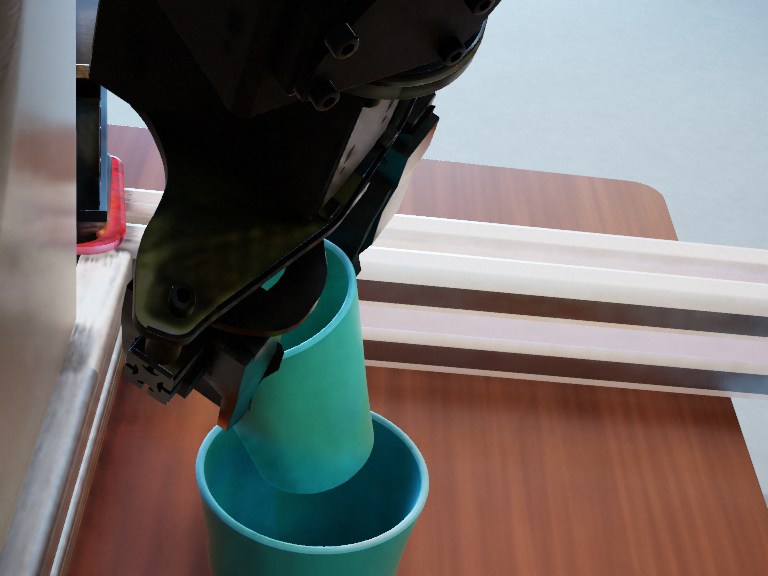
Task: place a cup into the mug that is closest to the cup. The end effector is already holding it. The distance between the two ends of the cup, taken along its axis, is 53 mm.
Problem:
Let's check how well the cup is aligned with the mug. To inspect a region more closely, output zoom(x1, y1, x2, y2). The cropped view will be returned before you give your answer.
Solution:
zoom(90, 166, 500, 576)
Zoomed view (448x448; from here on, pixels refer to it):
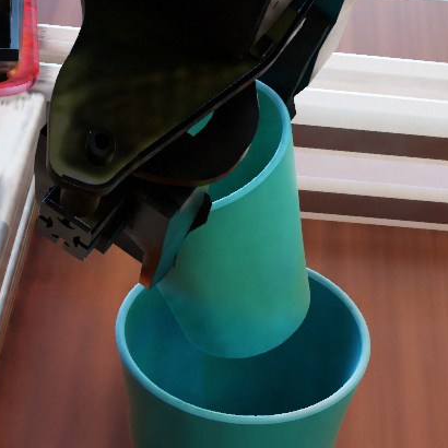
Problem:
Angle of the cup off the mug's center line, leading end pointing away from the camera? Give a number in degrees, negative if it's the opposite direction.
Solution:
11
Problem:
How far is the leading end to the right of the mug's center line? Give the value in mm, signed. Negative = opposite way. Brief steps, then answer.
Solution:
Leading end at [245, 307], mug at [244, 329]
Gap along the axis ≈ 6.8 mm
Pushed straight in, it lands at [243, 330]
Its miss has a component of 1.1 px to the left
Scale that way ≈ 4.39 px/mm
Offset = 1.1 / 4.39 = 0.3 mm
So: -0.3
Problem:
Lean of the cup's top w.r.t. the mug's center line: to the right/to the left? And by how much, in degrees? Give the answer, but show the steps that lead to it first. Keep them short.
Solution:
Leading end at [245, 307]
30 mm back along its center line: [215, 217]
If it were straight, that would be at [258, 200]
The difference has a component of 41.0 px to the left
At about 4.69 px/mm, that's 41.0 / 4.69 = 8.7 mm
Its top leans asin(8.7 / 30) = 17° that way, so its leading end points to the right
So: Left, 17°
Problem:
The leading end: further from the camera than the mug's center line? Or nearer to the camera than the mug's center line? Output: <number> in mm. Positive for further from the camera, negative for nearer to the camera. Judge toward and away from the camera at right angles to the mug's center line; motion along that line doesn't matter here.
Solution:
-0.3
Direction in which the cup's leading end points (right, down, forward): [0.18, 0.72, 0.67]
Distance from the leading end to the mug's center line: 0.4 mm
